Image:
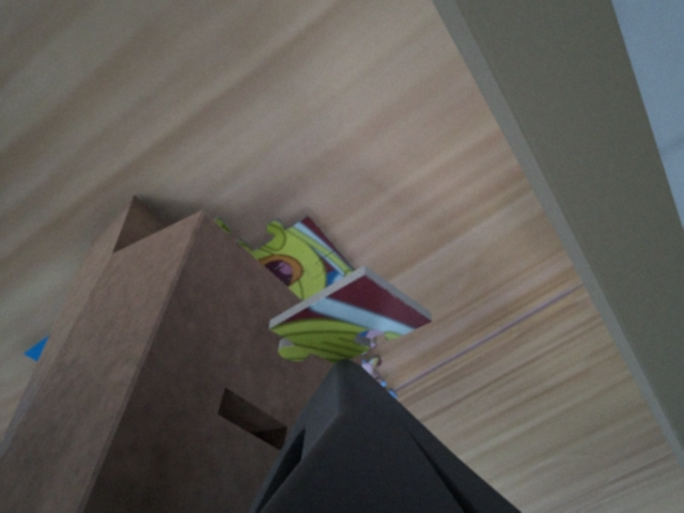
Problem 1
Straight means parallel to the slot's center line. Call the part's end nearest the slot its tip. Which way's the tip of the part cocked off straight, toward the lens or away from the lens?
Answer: Away
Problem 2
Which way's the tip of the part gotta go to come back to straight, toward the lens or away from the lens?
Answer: Toward
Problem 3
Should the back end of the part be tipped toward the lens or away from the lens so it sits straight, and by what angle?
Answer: Away from the lens, 7°
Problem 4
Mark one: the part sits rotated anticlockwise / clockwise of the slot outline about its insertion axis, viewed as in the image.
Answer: anticlockwise
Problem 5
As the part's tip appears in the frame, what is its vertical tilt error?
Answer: Tip tilted down
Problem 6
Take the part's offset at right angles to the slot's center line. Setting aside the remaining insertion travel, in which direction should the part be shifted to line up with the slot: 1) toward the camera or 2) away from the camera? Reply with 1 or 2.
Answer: 2
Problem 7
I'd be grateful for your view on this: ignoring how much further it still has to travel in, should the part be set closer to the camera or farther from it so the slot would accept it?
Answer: farther
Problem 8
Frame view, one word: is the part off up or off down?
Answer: up
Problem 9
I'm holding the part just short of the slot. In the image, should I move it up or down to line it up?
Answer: down
